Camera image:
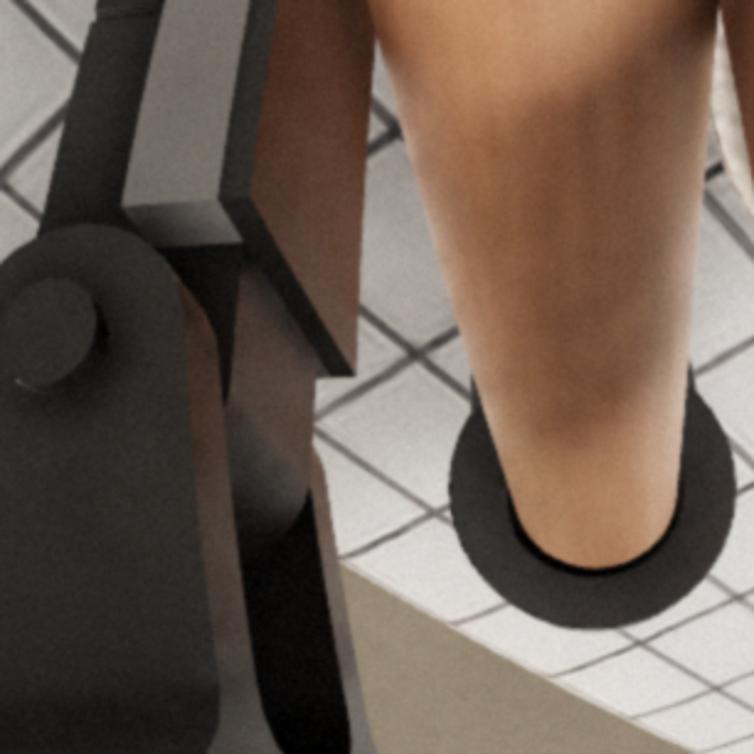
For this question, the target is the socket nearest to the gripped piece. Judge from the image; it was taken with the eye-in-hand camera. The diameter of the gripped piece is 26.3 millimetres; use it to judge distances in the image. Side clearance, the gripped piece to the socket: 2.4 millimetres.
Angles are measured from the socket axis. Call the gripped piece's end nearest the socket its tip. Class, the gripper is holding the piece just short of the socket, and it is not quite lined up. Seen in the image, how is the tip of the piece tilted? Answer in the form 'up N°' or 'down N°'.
down 11°

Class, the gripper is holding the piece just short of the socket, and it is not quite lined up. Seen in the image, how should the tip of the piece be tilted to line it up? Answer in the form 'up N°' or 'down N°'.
up 11°

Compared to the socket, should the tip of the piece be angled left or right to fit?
Left.

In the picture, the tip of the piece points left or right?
right

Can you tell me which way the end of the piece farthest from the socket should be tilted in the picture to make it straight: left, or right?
Right

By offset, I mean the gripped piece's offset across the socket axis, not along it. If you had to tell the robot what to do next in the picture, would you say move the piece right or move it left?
I'd say move it left.

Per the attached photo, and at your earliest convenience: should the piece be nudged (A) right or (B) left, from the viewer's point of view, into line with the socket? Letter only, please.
B

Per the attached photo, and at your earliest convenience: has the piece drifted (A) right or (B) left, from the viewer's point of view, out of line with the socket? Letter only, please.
A

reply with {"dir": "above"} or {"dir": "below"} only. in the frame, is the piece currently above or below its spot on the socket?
{"dir": "below"}

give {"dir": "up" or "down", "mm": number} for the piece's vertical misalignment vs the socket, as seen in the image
{"dir": "down", "mm": 2.1}
